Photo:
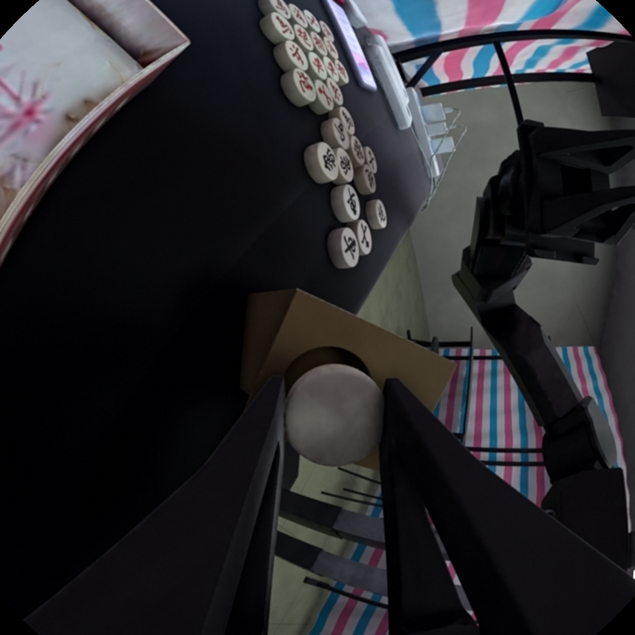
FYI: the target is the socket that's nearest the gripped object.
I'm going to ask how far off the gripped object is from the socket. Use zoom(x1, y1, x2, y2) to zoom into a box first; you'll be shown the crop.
zoom(270, 310, 440, 480)
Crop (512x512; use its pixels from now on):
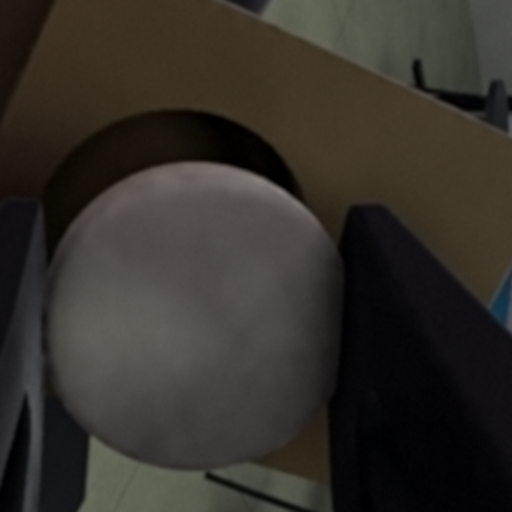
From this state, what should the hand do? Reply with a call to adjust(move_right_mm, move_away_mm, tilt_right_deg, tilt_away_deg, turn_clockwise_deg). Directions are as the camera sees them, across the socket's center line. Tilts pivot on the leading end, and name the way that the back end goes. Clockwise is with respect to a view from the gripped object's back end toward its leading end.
adjust(-0.3, -4.0, 0, 10, 0)
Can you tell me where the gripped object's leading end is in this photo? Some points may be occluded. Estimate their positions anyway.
[191, 300]
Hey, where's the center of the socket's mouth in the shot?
[172, 246]
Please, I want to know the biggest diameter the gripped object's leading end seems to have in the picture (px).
281
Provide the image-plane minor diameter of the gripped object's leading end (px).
266
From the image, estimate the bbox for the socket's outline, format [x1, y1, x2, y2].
[30, 109, 309, 369]
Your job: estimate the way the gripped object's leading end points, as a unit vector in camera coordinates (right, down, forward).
[-0.01, 0.07, 1.00]
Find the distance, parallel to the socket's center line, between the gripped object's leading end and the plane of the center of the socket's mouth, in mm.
4.5 mm
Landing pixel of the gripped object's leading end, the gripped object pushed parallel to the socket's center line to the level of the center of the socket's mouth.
[185, 281]
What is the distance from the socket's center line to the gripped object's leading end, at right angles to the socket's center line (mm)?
4.0
